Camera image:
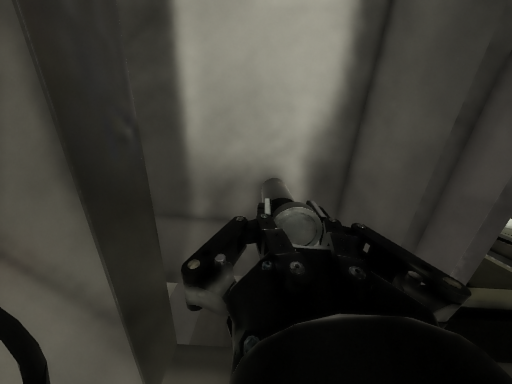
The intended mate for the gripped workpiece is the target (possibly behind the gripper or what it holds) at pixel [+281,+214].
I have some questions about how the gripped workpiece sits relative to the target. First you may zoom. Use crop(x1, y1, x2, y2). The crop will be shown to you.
crop(240, 150, 360, 270)
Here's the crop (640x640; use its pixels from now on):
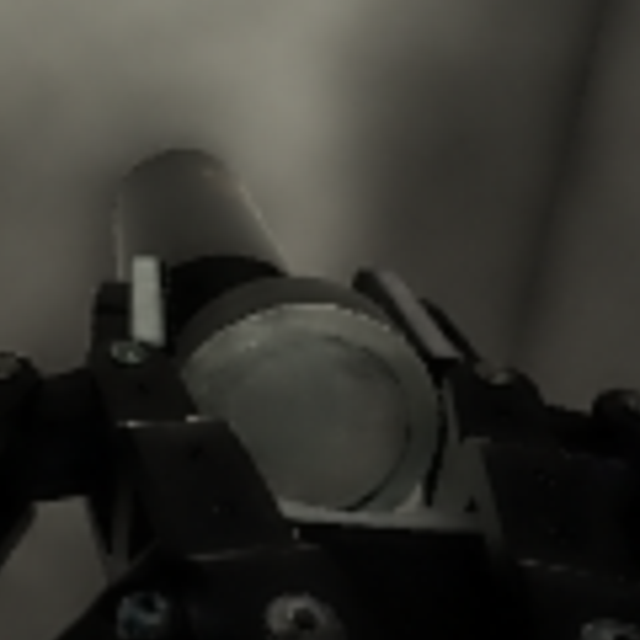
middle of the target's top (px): x=219, y=344
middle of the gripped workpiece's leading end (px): x=285, y=391
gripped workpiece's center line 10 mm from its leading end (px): x=296, y=423
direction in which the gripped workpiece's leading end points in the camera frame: [0.06, -0.28, 0.96]
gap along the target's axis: 35 mm
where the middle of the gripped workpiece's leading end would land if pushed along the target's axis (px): x=250, y=302
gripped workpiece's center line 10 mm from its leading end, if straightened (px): x=298, y=425
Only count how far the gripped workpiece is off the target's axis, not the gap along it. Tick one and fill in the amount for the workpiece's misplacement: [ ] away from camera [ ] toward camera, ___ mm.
Toward camera, 7 mm
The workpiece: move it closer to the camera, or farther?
Farther
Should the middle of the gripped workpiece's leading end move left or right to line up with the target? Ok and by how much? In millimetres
9 mm left
